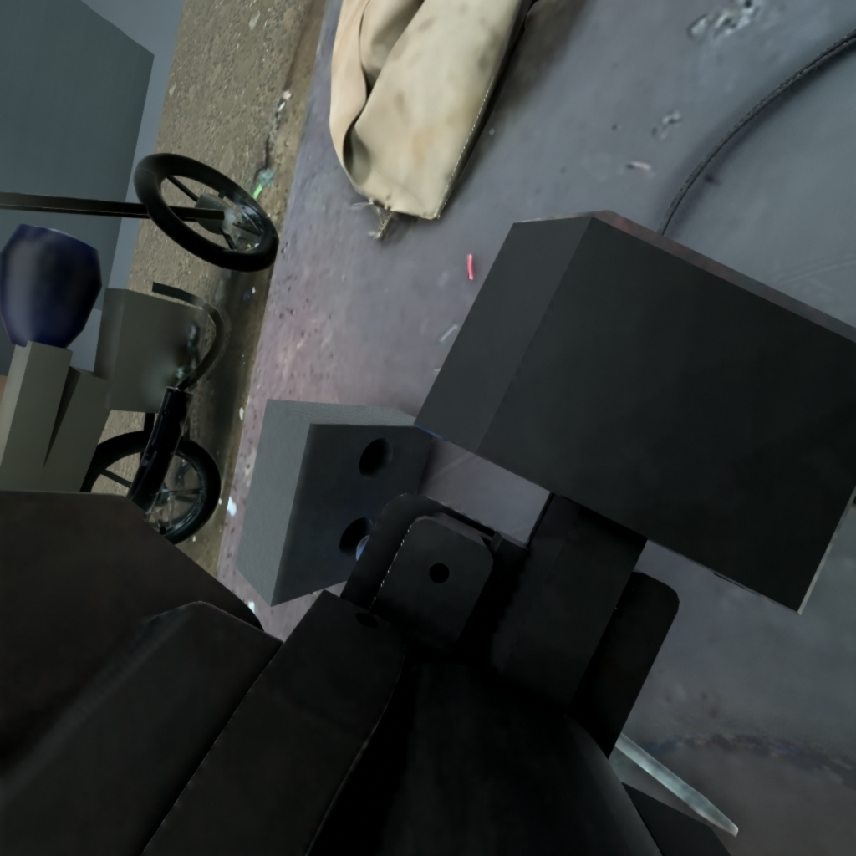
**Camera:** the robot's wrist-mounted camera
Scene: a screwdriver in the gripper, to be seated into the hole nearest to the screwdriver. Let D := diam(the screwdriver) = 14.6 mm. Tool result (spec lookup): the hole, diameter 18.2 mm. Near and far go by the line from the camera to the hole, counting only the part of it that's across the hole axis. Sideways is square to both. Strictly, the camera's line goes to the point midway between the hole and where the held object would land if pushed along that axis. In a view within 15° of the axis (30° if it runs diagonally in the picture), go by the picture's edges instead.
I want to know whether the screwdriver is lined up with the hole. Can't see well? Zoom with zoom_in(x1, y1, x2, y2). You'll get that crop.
zoom_in(310, 500, 410, 600)
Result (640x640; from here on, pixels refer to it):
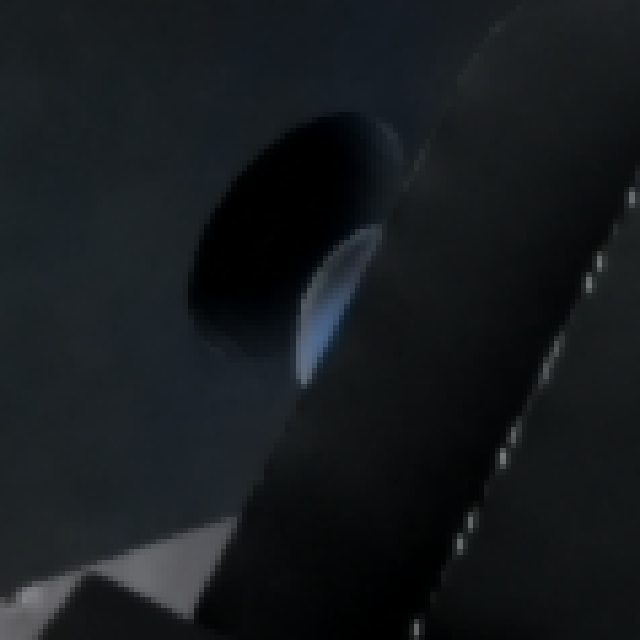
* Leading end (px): (345, 280)
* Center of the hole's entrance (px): (301, 236)
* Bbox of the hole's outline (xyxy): [188, 111, 406, 360]
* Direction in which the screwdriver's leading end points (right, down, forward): [-0.75, -0.39, 0.53]
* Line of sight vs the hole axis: 53°
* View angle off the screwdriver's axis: 59°
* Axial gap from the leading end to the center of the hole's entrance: 5.2 mm
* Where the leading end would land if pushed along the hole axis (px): (296, 242)
